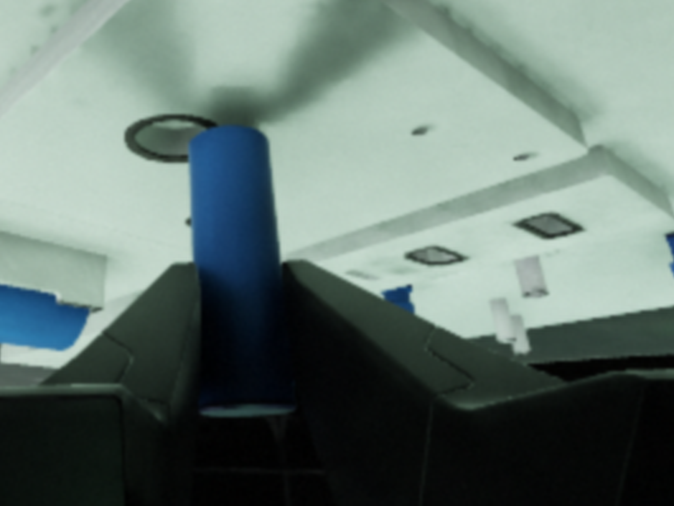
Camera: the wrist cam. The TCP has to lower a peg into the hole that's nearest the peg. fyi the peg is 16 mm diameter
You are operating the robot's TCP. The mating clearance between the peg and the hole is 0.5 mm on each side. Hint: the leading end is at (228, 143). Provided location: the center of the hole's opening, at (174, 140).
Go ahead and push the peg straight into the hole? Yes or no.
No. Move the peg 11.1 mm left and 9.6 mm farther from the camera. Then guide it straight in.
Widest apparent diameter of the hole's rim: 79 px
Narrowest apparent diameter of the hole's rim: 38 px
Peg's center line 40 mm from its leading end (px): (242, 352)
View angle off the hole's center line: 61 degrees
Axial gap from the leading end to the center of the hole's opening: 6.1 mm
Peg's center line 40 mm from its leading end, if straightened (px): (236, 352)
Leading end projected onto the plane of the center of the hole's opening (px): (227, 117)
